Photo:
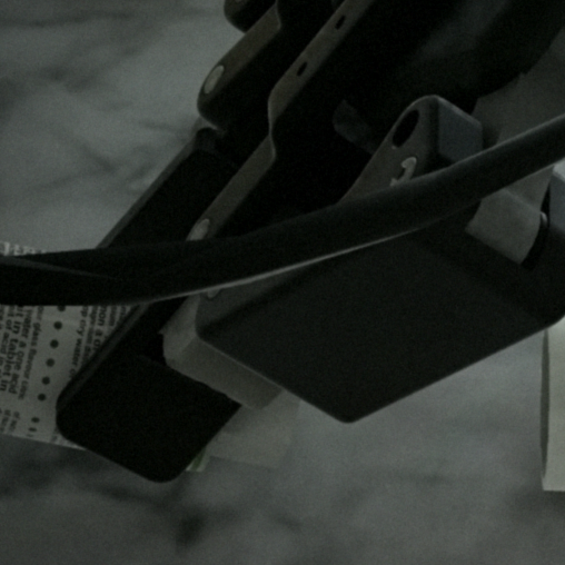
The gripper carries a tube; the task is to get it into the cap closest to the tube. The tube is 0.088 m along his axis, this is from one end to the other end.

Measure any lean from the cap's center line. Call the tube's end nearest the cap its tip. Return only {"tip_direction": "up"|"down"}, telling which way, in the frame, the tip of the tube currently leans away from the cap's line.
{"tip_direction": "down"}
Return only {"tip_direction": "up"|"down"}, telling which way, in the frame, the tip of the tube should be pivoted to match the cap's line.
{"tip_direction": "up"}
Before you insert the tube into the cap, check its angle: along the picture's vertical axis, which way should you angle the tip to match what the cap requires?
Up
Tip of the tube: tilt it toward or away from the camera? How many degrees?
Toward, 9°
